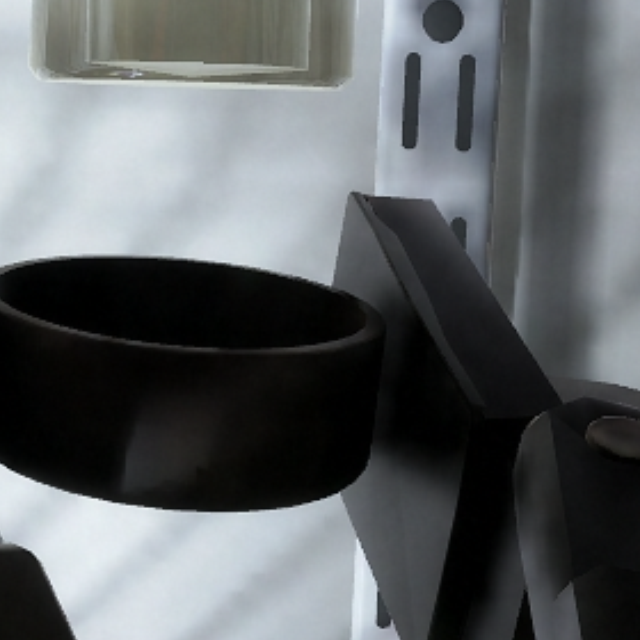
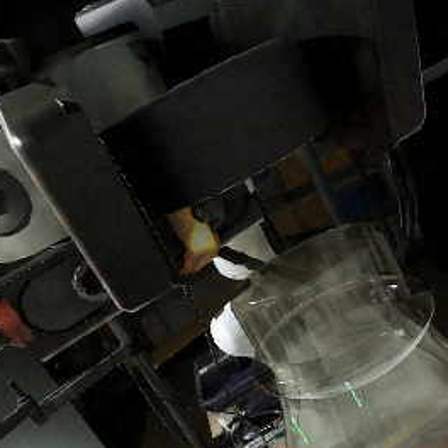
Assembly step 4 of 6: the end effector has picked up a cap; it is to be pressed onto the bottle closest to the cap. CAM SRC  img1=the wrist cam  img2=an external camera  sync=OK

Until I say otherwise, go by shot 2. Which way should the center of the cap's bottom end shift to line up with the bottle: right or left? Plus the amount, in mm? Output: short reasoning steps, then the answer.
Leading end at (231, 167), bottle at (300, 259)
Gap along the axis ≈ 15.8 mm
Pushed straight on, it lands at (281, 261)
Its miss has a component of 17.1 px left
Scale that way ≈ 6.7 px/mm
Offset = 17.1 / 6.7 = 2.6 mm
=> right, 2.6 mm
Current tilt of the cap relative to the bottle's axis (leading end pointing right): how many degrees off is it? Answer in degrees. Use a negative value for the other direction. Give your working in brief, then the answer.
Leading end at (231, 167)
10 mm back along its center line: (196, 99)
If it were straight, that would be at (195, 101)
The difference has a component of 2.4 px right
At about 7.33 px/mm, that's 2.4 / 7.33 = 0.3 mm
Its rear end leans asin(0.3 / 10) = 2° that way, so its leading end points left
=> -2
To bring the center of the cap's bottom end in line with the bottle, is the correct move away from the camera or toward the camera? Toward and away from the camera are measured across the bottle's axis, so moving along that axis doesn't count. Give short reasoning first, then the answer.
Shot 2: leading end at (231, 167), bottle at (300, 259)
Shot 1: leading end at (178, 299), bottle at (188, 85)
Let g be the gap along the axis, d the offset away from shot 2's camera, and s the offset to the right in shot 2
s ≈ -2.6 mm
In shot 2 it looks 16.4 mm out along the axis: 0.97 g + 0.23 d = 16.4
In shot 1 it looks -0.1 mm across the axis (right is positive): 0.49 d + 0.87 s = -0.1
Solving: g = 15.9 mm, d = 4.4 mm
=> toward
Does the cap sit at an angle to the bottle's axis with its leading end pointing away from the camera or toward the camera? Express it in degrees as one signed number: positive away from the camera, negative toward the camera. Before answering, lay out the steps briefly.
If it were straight, the cap would be seen about 91° from end-on
It's seen about 83° from end-on
Its rear end leans 91 - 83 = 8° toward the camera, so its leading end points away from the camera
=> 8
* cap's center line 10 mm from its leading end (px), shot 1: (166, 429)
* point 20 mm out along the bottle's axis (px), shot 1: (177, 348)
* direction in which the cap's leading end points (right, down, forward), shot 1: [0.06, -0.98, -0.20]
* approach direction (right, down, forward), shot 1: [0.04, -1.00, -0.06]
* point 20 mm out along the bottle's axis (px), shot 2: (231, 128)
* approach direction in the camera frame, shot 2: [0.47, 0.84, 0.28]
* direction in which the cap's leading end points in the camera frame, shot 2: [0.42, 0.81, 0.42]
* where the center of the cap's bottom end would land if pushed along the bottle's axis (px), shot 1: (188, 84)
